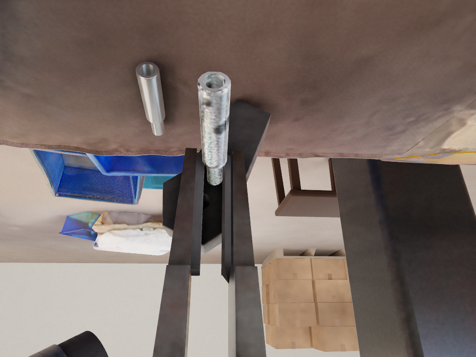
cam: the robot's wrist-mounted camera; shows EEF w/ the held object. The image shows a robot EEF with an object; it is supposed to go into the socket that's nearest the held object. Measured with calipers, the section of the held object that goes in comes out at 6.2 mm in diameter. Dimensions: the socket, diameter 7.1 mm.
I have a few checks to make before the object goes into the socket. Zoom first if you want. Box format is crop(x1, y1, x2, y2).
crop(150, 120, 270, 240)
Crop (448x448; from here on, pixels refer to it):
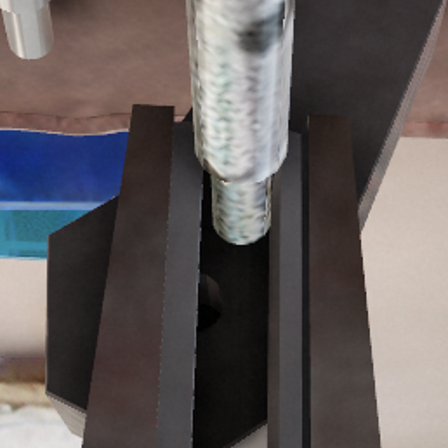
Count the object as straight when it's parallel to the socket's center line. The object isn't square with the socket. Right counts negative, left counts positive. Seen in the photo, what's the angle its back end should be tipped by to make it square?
2°
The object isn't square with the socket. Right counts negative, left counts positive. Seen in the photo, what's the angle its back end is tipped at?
-2°
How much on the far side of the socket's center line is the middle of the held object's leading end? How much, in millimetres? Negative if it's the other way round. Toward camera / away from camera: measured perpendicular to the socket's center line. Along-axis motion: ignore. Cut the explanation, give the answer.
6.8
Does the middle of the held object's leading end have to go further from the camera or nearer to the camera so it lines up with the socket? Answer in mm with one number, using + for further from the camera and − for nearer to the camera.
-6.8
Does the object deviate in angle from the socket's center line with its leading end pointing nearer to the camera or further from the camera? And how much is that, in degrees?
nearer, 9 deg
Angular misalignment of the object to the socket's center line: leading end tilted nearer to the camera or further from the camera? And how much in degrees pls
nearer, 9 deg
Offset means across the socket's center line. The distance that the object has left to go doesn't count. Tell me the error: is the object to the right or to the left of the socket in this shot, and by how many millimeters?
To the right, 6.3 millimeters
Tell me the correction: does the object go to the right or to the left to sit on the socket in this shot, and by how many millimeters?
To the left, 6.3 millimeters
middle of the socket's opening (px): (191, 302)
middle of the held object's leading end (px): (241, 222)
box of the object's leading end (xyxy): [213, 198, 269, 247]
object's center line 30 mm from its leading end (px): (240, 36)
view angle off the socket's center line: 20 deg
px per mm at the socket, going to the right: 9.3
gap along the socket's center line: 4.4 mm
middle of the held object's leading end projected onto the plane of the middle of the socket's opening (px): (242, 238)
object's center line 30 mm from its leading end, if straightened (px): (235, 81)
